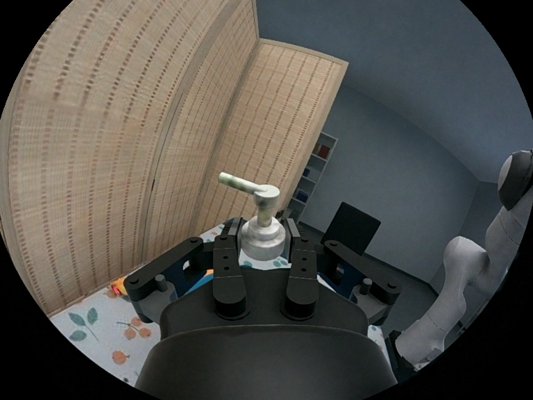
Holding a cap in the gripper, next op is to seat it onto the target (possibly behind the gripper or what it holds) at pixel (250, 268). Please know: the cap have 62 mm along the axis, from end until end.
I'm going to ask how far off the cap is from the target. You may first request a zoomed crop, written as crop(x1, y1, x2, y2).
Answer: crop(210, 190, 310, 290)
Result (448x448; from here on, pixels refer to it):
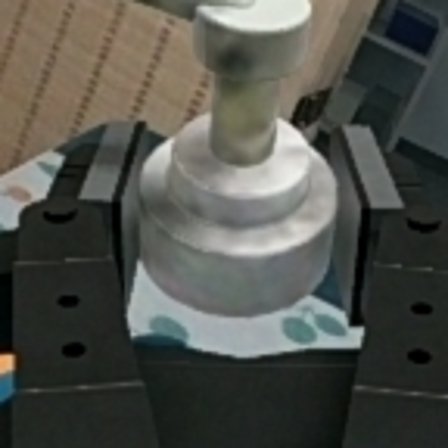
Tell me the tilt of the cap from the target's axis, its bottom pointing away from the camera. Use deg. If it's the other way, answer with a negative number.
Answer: 21
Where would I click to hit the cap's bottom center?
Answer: (234, 247)
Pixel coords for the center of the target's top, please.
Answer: (178, 352)
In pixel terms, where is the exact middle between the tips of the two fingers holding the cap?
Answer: (238, 183)
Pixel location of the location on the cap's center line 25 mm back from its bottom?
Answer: (242, 144)
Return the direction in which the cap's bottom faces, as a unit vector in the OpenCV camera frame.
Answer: [-0.07, 0.85, 0.52]
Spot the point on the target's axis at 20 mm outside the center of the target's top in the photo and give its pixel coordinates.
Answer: (215, 277)
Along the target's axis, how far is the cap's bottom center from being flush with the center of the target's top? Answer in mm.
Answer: 29.0 mm
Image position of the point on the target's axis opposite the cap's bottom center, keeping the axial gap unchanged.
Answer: (233, 240)
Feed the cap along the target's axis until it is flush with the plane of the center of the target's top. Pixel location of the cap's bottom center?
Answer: (178, 359)
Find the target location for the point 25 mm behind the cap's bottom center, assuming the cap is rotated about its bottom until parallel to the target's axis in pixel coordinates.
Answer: (289, 134)
